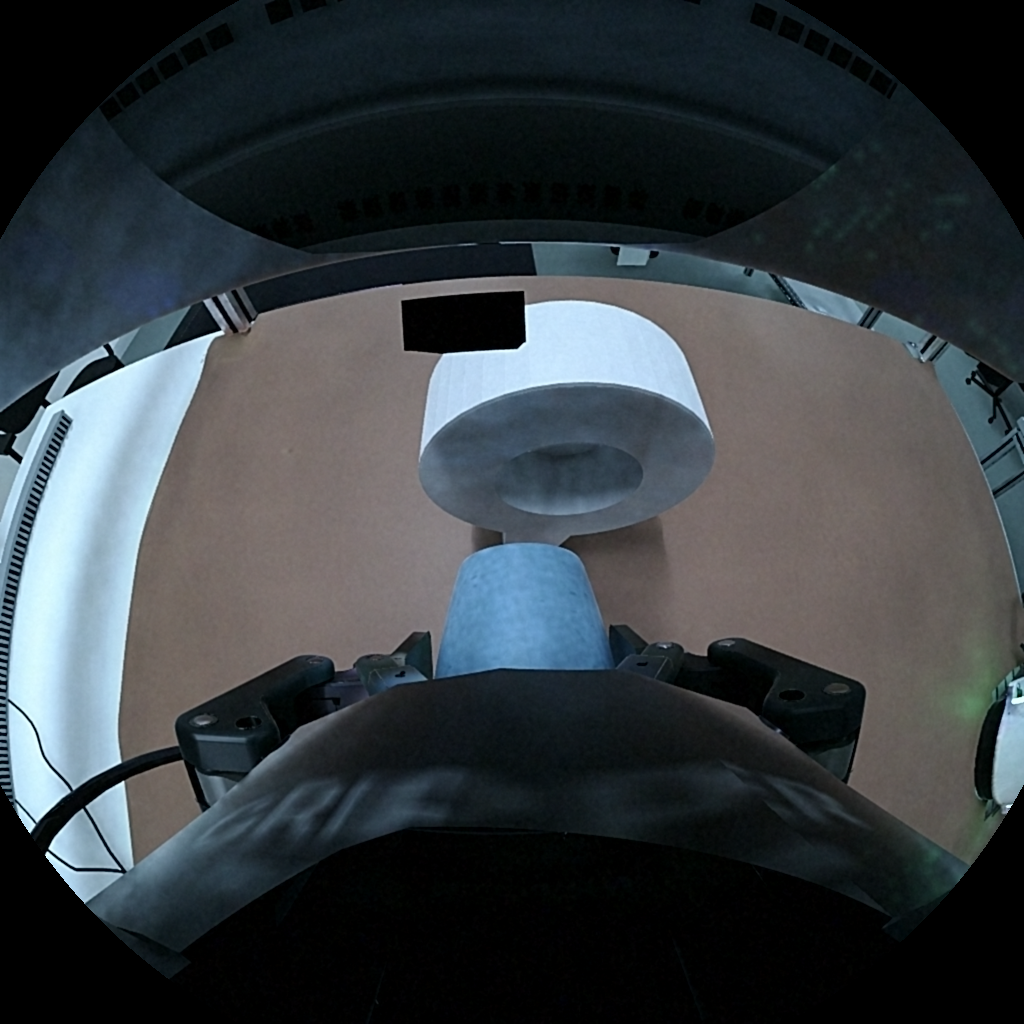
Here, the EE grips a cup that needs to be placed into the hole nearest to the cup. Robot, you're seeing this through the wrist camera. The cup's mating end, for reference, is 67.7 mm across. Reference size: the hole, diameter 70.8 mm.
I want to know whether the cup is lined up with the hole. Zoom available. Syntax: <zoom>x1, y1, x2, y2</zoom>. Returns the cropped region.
<zoom>280, 310, 750, 780</zoom>
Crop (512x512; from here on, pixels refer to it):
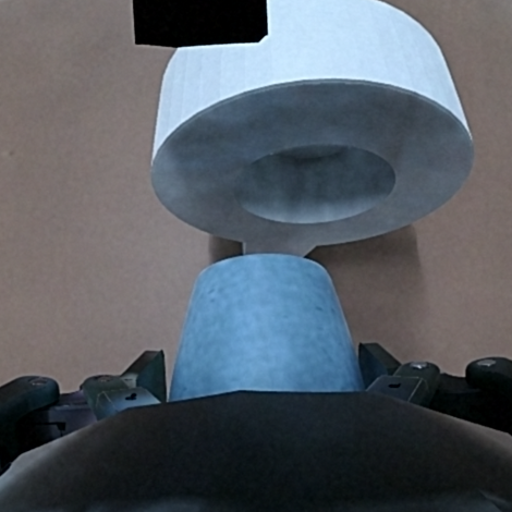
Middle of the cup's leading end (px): (262, 281)
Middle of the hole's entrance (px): (314, 190)
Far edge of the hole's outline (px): (312, 223)
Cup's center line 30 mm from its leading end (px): (265, 355)
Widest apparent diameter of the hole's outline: 163 px
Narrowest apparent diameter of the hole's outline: 78 px
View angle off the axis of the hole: 62.2°
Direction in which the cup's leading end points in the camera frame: [-0.03, -0.85, 0.52]
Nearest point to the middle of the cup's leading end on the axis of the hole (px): (321, 280)
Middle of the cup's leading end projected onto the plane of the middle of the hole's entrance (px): (260, 191)
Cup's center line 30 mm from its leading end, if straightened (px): (264, 357)
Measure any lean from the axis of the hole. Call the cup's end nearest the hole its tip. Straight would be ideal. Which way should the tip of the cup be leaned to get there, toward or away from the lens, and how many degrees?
Toward the lens, 7.0°
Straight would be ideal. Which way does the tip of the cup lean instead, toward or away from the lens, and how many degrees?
Away from the lens, 7.0°
